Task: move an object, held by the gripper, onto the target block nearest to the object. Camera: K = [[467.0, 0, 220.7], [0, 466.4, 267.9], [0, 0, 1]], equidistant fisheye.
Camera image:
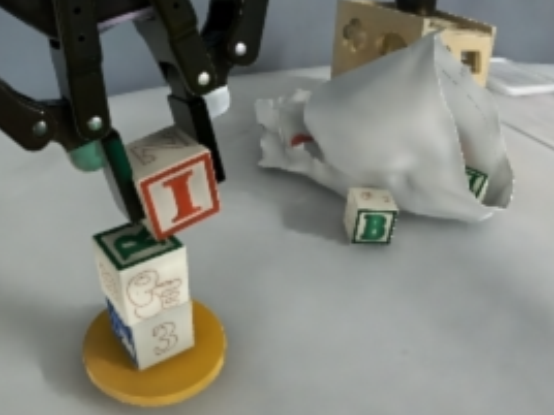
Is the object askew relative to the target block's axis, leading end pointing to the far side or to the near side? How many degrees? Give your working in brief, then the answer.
If it were straight, the object would be seen about 59° from end-on
It's seen about 53° from end-on
Its top leans 59 - 53 = 6° to the near side, so its leading end points to the far side
So: Far side, 6°

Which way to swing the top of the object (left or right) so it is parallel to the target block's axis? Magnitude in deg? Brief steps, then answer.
Leading end at [174, 208]
30 mm back along its center line: [158, 149]
If it were straight, that would be at [170, 144]
The difference has a component of 12.7 px left
At about 2.55 px/mm, that's 12.7 / 2.55 = 5.0 mm
Its top leans asin(5.0 / 30) = 10° that way, so its leading end points right
So: Right, 10°

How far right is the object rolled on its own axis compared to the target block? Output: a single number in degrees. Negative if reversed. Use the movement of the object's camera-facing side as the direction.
-4

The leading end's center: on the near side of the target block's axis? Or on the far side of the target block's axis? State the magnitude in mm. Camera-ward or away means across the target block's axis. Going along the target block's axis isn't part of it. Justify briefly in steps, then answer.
Leading end at [174, 208], target block at [136, 240]
Gap along the axis ≈ 5.4 mm
Pushed straight on, it lands at [174, 219]
Its miss has a component of 16.8 px to the far side
Scale that way ≈ 1.31 px/mm
Offset = 16.8 / 1.31 = 12.8 mm
So: Far side, 12.8 mm
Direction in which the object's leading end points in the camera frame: [0.15, 0.69, 0.71]
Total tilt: 11°
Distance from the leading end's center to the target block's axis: 21.2 mm
